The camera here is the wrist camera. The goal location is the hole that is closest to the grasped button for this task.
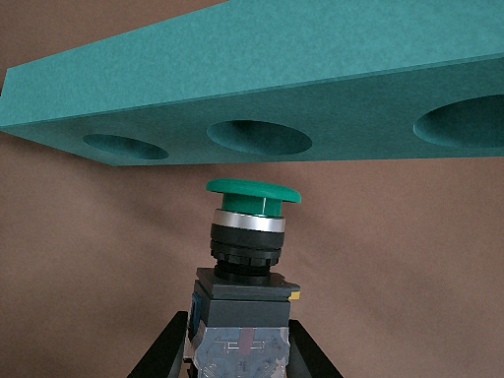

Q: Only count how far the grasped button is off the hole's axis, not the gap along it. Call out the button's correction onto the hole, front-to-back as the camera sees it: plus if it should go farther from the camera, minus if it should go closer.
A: -10.7 mm

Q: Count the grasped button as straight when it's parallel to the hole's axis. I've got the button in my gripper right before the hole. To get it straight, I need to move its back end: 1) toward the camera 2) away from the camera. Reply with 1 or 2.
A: 1

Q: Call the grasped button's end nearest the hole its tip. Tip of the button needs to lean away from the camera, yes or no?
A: Yes

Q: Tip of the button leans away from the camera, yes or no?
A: No
